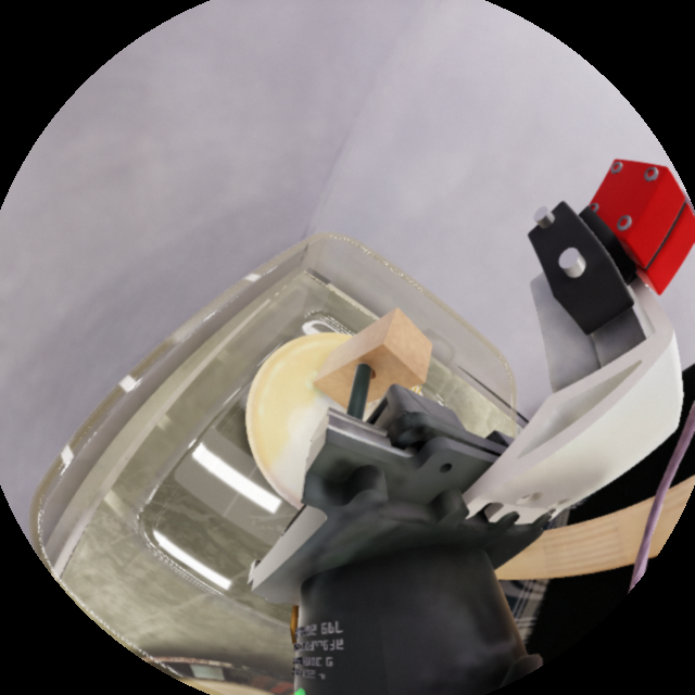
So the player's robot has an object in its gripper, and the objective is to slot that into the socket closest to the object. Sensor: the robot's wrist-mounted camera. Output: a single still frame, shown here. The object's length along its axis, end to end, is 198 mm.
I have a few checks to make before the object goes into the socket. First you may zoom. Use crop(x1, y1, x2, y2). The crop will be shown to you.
crop(310, 330, 420, 440)
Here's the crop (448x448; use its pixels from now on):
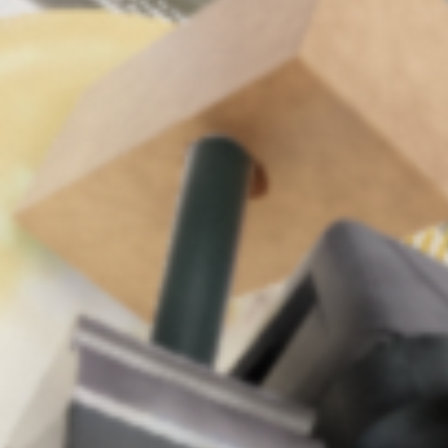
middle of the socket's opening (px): (224, 170)
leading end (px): (223, 146)
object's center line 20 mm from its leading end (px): (207, 229)
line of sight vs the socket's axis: 53°
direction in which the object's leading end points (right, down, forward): [0.19, -0.69, 0.70]
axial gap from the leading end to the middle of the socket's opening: 2.3 mm
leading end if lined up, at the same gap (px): (221, 179)
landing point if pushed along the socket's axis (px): (227, 137)

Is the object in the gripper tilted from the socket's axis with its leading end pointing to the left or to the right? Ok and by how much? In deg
9° left

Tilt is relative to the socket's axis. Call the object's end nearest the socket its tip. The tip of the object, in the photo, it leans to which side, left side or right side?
left

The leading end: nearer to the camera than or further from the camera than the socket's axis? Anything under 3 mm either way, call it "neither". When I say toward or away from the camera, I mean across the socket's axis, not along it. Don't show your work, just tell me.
nearer

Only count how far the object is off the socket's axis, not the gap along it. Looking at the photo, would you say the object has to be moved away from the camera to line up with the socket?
Yes
